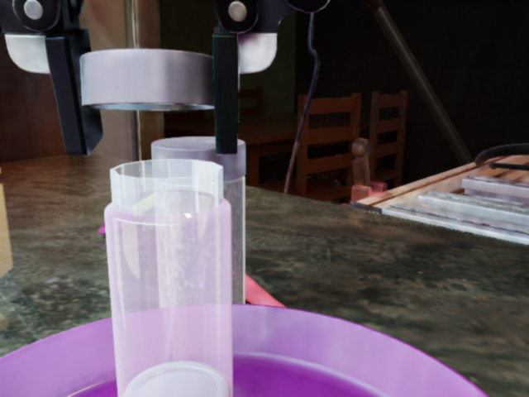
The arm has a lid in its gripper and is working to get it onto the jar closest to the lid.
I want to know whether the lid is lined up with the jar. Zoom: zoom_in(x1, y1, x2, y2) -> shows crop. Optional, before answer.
zoom_in(70, 10, 310, 250)
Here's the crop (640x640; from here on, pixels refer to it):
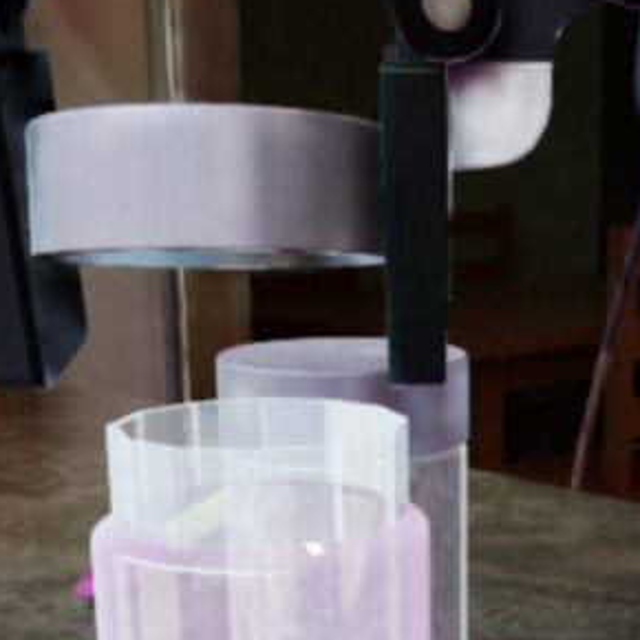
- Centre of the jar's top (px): [259, 421]
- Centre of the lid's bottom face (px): [221, 260]
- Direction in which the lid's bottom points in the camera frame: [0.00, 0.99, 0.13]
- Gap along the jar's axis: 0.0200 m
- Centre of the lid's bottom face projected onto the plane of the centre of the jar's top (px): [228, 423]
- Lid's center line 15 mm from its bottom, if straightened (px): [215, 131]
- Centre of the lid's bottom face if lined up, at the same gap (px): [253, 259]
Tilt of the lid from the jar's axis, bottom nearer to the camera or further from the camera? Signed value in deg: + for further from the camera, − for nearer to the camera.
-6.6
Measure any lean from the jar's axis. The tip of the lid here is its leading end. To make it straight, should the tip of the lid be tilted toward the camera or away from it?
The tip should be tilted 6.6° away from the camera.
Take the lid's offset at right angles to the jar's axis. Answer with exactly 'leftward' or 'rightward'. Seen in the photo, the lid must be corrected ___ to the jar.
rightward
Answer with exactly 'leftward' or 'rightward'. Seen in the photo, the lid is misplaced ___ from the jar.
leftward
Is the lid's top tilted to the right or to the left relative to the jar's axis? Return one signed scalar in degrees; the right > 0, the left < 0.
0.6
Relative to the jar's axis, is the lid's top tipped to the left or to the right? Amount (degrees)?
Right, 0.6 degrees
